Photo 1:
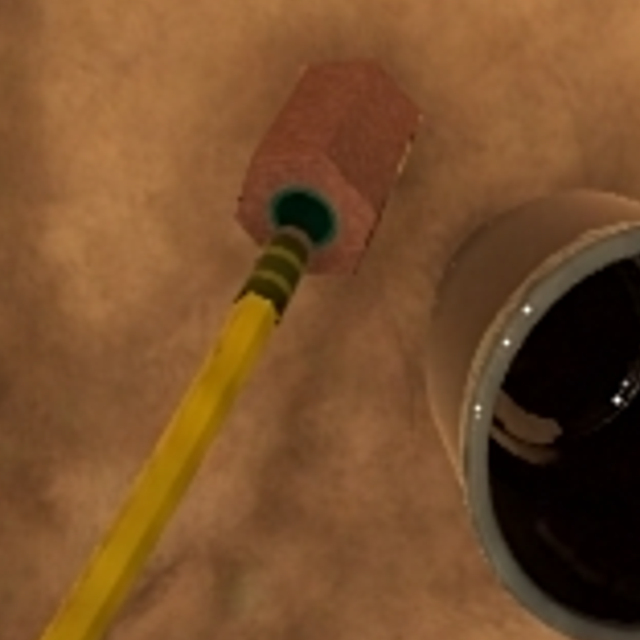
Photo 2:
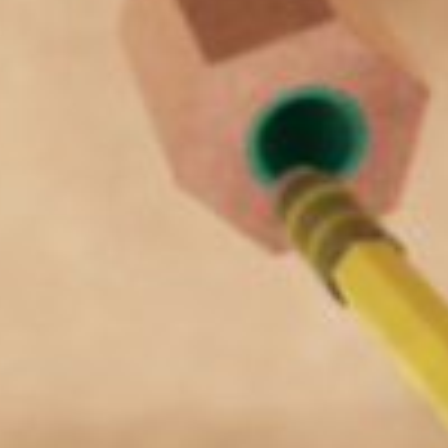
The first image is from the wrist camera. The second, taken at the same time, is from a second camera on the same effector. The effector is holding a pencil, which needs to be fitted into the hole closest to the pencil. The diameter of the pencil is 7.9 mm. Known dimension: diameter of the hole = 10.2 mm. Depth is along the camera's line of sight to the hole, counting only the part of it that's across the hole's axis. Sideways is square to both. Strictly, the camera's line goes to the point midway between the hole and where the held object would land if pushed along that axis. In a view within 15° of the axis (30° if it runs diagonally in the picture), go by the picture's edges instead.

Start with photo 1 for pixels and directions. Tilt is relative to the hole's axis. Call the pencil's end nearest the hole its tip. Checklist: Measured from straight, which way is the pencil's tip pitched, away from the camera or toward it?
The tip is pitched 8° toward the camera.

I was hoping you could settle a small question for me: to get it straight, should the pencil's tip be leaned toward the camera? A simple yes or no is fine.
No

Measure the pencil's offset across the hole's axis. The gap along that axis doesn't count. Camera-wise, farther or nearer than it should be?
Nearer

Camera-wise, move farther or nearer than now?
Farther
